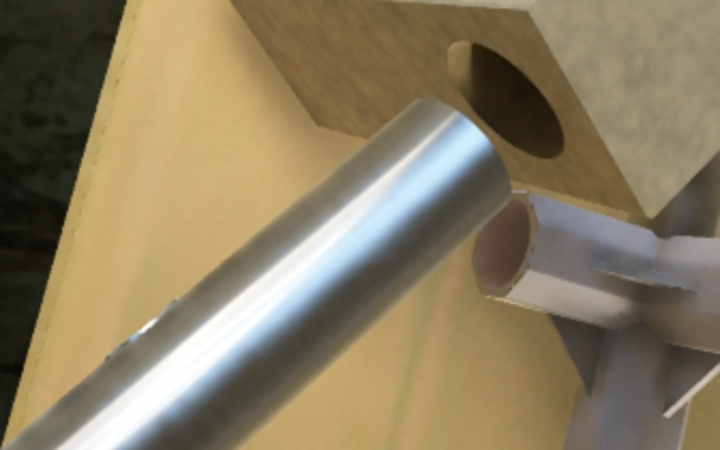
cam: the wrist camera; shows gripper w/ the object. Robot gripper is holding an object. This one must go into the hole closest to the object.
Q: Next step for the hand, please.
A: Swing the object's back end 6° away from the camera, pivoting on its leading end. Shift the object 1 mm up in the image and 3 mm away from the camera. Then slide it straight in.
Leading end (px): [459, 152]
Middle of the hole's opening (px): [504, 100]
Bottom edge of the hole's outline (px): [558, 156]
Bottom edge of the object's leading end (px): [506, 204]
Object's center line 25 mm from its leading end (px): [346, 252]
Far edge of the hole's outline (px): [483, 121]
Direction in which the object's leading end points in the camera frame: [0.73, -0.60, 0.32]
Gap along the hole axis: 13 mm
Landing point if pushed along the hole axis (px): [514, 101]
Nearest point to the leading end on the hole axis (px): [450, 151]
